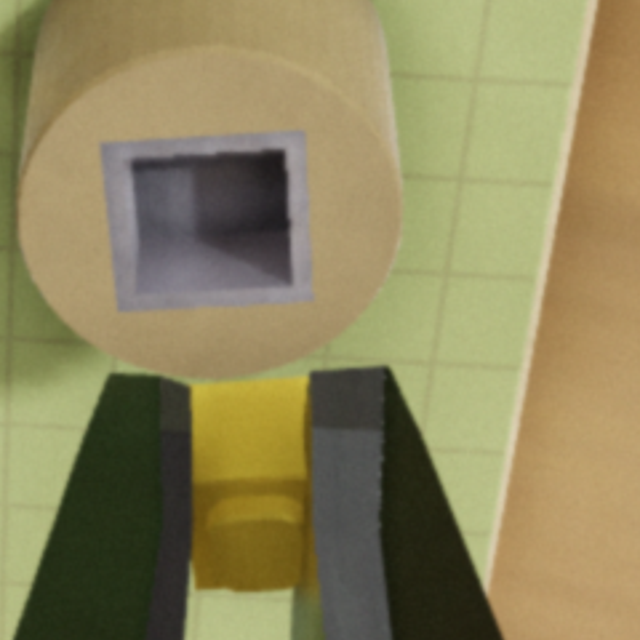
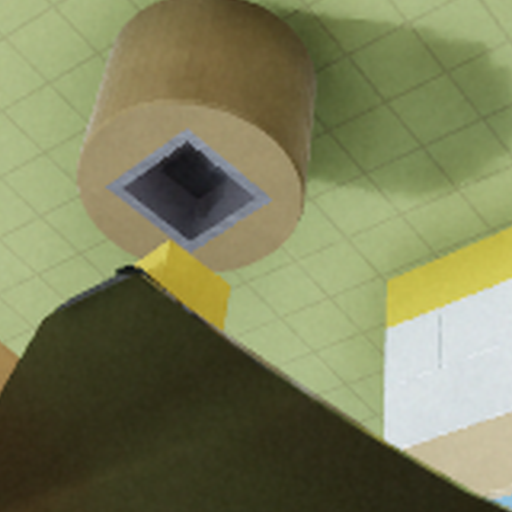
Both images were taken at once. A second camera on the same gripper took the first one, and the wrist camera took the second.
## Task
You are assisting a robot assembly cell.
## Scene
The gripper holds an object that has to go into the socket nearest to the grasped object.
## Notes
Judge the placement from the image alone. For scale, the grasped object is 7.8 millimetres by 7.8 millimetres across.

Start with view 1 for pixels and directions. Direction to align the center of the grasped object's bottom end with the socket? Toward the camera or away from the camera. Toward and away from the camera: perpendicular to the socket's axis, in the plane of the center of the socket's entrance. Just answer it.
Toward

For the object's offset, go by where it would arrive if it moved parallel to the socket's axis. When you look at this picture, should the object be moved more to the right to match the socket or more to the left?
left

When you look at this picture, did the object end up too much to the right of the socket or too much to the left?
right
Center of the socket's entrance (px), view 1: [208, 223]
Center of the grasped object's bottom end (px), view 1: [256, 434]
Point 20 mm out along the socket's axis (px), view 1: [207, 407]
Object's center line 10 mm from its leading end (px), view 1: [257, 539]
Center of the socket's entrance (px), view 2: [188, 193]
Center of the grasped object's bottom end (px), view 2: [173, 281]
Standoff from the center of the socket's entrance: 18 mm
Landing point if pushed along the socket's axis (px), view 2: [196, 161]
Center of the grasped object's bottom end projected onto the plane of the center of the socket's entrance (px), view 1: [253, 272]

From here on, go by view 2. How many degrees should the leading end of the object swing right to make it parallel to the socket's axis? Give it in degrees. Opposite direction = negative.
0
